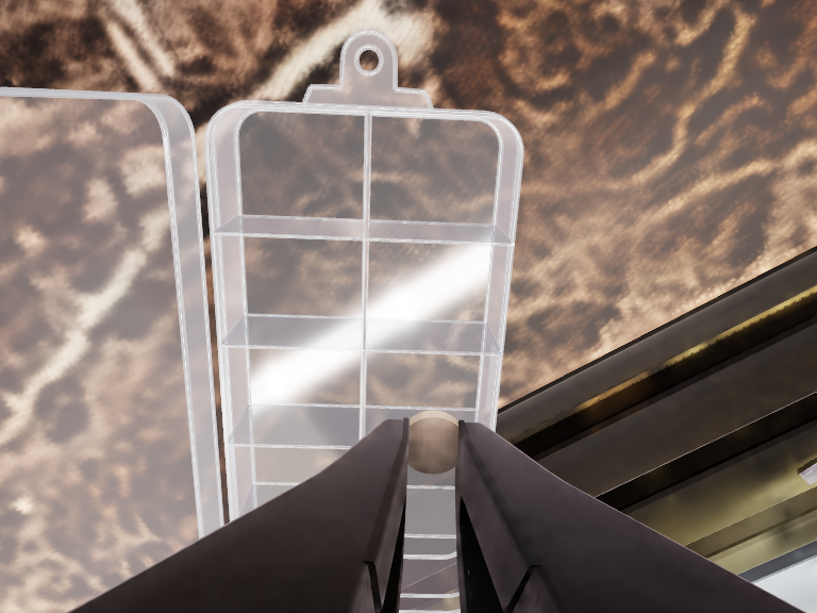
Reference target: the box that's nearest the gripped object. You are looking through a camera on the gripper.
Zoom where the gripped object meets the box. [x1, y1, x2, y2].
[310, 270, 610, 570]
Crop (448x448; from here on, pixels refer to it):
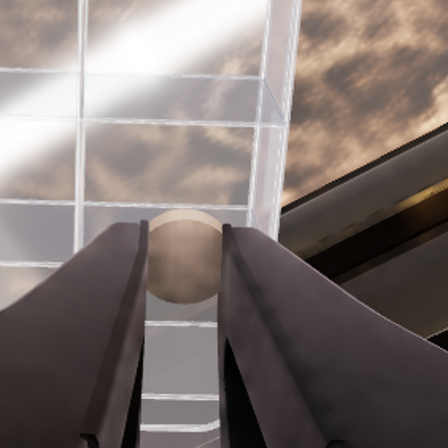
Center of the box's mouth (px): (178, 196)
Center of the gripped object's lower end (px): (183, 246)
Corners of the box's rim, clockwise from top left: (80, 121), (283, 127), (269, 267), (78, 262)
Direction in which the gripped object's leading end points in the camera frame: [0.00, -0.35, 0.94]
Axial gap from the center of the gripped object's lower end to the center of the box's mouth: 23.3 mm
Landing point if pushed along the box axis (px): (173, 162)
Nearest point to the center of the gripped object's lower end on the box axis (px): (188, 286)

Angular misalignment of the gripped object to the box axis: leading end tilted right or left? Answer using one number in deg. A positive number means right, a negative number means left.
1

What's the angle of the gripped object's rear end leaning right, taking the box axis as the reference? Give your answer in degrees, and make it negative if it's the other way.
-1

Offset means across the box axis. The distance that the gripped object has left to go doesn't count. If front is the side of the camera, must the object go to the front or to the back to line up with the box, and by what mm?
To the back, 5.9 mm.

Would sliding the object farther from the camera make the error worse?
No
